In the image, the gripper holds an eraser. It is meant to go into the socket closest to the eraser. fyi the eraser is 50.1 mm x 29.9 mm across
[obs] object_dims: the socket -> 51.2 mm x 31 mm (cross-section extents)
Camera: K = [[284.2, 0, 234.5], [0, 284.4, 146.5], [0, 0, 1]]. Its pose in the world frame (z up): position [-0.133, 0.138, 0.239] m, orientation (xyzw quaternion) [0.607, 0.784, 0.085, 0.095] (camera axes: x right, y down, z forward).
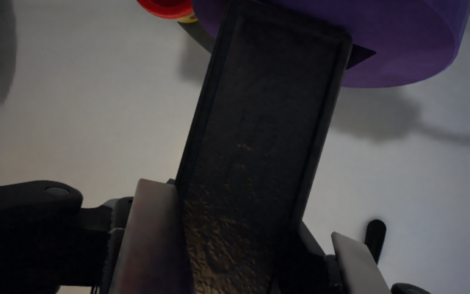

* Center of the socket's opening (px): (308, 45)
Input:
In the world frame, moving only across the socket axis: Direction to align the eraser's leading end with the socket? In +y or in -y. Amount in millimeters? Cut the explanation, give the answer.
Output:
14 mm +y
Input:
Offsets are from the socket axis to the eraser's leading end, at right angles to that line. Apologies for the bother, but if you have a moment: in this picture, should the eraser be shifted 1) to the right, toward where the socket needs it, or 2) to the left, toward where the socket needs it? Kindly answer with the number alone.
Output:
1
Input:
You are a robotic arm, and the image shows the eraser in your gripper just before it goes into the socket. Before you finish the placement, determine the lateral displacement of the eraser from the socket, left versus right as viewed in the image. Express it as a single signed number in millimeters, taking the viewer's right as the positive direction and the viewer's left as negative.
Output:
-12 mm
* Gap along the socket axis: 1 mm
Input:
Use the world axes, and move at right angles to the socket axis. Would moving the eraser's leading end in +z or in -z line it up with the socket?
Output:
-z
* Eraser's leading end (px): (285, 27)
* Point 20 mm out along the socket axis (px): (295, 86)
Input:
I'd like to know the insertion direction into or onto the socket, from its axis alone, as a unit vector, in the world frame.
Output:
[-0.97, 0.05, -0.25]
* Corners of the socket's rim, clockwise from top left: (260, 12), (378, 52), (345, 71), (251, 40)
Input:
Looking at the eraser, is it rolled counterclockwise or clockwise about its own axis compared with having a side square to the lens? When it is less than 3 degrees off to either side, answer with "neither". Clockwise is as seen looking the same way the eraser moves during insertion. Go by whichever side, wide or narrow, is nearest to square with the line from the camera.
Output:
Clockwise
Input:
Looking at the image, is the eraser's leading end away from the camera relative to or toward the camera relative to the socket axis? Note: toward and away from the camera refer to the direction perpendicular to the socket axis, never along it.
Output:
Toward
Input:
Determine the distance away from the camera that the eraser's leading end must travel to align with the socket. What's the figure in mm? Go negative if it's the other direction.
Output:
+14
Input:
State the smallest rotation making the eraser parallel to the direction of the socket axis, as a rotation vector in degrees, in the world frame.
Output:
[0, 0, -1]
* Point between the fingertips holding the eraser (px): (228, 218)
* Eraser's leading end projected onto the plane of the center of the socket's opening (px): (285, 25)
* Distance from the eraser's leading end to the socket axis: 18 mm
